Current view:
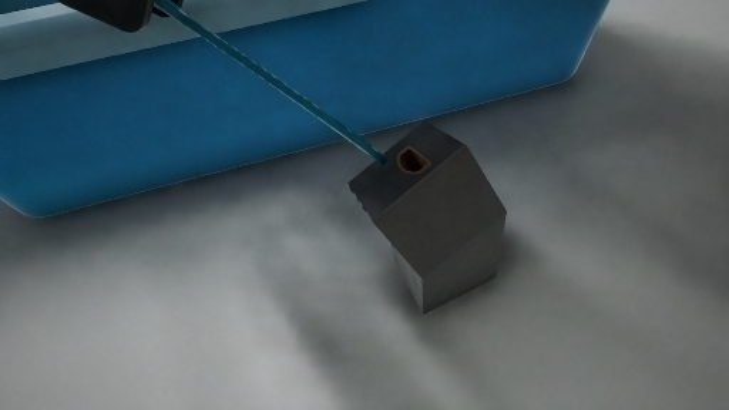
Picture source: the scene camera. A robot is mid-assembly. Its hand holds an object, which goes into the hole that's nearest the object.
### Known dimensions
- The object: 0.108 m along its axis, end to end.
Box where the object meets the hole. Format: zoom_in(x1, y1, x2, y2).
zoom_in(250, 10, 480, 240)
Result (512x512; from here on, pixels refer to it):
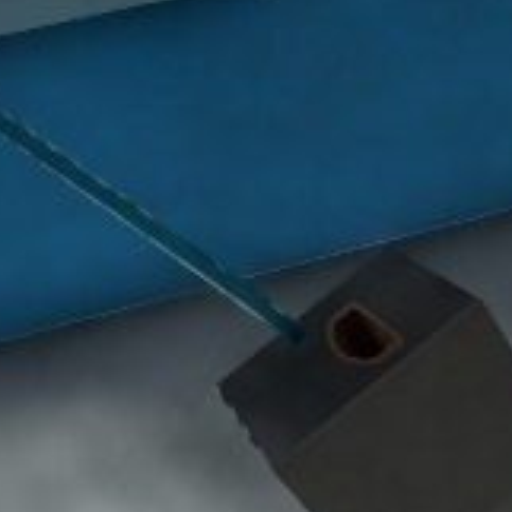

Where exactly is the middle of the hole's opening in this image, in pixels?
(357, 336)

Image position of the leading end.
(301, 337)

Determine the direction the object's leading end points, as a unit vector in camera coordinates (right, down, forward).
[0.81, 0.49, 0.33]

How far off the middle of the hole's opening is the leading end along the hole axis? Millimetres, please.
2.6 mm

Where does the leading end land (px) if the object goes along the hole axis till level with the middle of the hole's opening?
(310, 349)

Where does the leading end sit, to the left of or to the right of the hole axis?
Left

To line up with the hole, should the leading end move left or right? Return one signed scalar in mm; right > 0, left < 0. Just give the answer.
6.7

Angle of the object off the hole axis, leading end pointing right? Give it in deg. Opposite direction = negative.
19

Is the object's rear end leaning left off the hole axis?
Yes

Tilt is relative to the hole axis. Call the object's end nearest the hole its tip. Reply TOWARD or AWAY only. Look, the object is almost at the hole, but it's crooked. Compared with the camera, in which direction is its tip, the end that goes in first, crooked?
TOWARD

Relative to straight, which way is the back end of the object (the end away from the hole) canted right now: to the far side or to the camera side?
Far side

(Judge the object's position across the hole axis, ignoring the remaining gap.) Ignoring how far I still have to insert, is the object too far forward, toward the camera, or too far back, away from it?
It's too far back.
